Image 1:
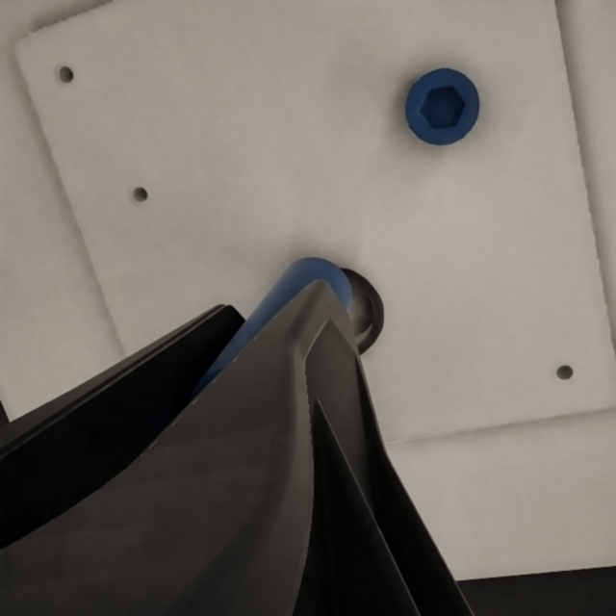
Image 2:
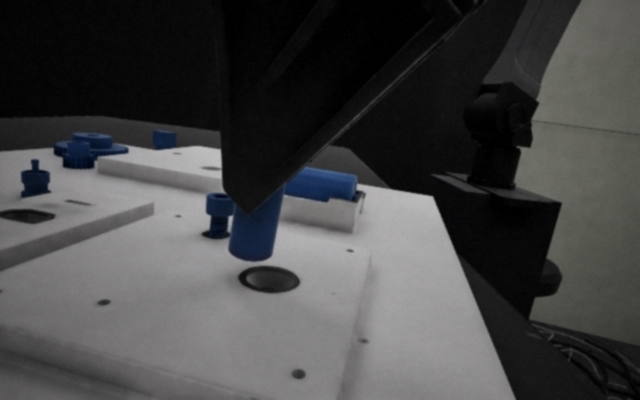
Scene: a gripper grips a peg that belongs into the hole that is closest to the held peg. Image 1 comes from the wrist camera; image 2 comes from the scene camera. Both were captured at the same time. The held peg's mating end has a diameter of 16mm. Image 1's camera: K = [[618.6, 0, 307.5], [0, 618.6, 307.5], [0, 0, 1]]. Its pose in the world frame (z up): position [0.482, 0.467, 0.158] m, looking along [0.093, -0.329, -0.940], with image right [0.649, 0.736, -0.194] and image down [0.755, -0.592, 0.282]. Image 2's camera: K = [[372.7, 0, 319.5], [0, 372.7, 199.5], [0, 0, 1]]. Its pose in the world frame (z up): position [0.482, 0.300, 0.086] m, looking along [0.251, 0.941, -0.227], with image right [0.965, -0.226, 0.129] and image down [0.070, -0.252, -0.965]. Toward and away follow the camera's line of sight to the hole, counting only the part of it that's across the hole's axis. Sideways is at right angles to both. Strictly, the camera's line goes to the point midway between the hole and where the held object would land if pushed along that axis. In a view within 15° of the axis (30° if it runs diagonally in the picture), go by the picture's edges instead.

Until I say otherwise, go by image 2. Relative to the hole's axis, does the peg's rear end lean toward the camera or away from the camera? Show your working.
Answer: If it were straight, the peg would be seen about 68° from end-on
It's seen about 63° from end-on
Its rear end leans 68 - 63 = 5° toward the camera, so its leading end points away from the camera
=> toward
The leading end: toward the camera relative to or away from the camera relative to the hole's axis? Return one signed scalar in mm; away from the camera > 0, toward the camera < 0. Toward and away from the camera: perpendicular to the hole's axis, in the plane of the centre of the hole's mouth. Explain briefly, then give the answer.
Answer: Image 2: leading end at [250, 251], hole at [269, 278]
Image 1: leading end at [315, 292], hole at [336, 314]
Let g be the gap along the axis, d the offset away from image 2's camera, and s the offset to the right in image 2
s ≈ -7.9 mm
In image 2 it looks 8.9 mm out along the axis: 0.9 g + 0.43 d + 0.01 s = 8.9
In image 1 it looks -2.1 mm out along the axis: 0.33 g - 0.82 d + 0.47 s = -2.1
Solving: g = 9.2 mm, d = 1.7 mm
=> 1.7
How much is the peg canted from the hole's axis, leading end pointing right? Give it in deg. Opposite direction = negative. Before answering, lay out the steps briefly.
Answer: Leading end at [250, 251]
10 mm back along its center line: [254, 226]
If it were straight, that would be at [252, 225]
The difference has a component of 1.8 px right
At about 2.86 px/mm, that's 1.8 / 2.86 = 0.6 mm
Its rear end leans asin(0.6 / 10) = 3° that way, so its leading end points left
=> -3
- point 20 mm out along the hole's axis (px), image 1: [320, 344]
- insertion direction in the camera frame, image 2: [-0.13, 0.97, 0.23]
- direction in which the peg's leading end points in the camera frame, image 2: [-0.20, 0.94, 0.29]
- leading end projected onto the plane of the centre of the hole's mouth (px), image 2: [248, 274]
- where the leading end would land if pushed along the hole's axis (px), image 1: [322, 282]
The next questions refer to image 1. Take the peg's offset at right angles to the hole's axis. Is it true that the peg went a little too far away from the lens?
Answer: No
